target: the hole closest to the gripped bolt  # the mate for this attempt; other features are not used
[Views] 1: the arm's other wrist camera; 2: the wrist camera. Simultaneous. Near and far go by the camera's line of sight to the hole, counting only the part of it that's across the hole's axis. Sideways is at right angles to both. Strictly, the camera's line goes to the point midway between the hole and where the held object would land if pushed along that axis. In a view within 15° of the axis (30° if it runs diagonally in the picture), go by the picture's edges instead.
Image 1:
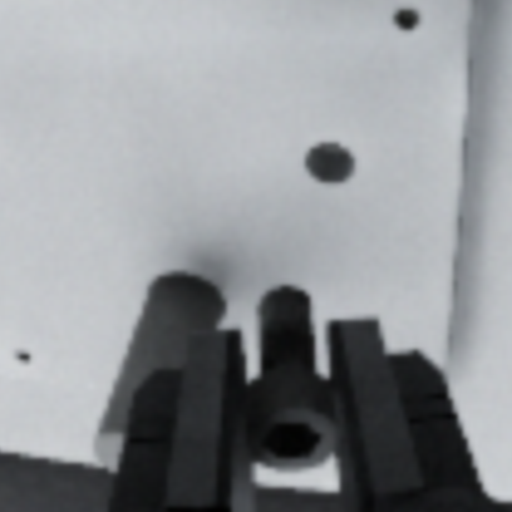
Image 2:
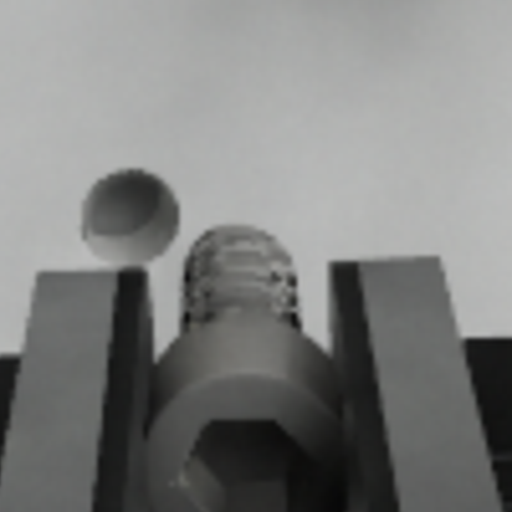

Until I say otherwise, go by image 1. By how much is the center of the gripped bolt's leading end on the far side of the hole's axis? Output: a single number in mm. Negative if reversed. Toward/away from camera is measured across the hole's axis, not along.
5.0
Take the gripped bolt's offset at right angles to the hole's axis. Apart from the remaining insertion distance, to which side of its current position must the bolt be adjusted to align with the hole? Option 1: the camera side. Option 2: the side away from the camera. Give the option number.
1
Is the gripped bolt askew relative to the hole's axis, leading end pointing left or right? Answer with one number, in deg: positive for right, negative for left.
-10
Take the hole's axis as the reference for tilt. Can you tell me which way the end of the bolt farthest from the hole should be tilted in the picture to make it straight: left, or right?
Left
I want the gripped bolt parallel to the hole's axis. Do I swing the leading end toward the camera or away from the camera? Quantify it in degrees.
Toward, 8°
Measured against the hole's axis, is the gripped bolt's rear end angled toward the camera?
Yes
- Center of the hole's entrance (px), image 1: (330,163)
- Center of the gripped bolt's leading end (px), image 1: (284,305)
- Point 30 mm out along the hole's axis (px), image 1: (308,279)
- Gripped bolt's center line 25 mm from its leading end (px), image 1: (290,423)
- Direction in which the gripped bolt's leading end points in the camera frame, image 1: [-0.04, -0.51, 0.86]
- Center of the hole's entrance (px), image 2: (129,219)
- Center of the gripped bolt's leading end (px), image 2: (238,275)
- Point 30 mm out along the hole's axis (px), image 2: (188,330)
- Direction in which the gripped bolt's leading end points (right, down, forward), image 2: [0.02, -0.24, 0.97]
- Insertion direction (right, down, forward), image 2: [-0.16, -0.14, 0.98]
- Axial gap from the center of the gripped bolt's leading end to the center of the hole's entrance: 31.4 mm
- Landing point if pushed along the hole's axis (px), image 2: (168,169)
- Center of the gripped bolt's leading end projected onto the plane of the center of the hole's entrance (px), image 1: (310,182)
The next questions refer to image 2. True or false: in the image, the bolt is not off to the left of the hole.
True
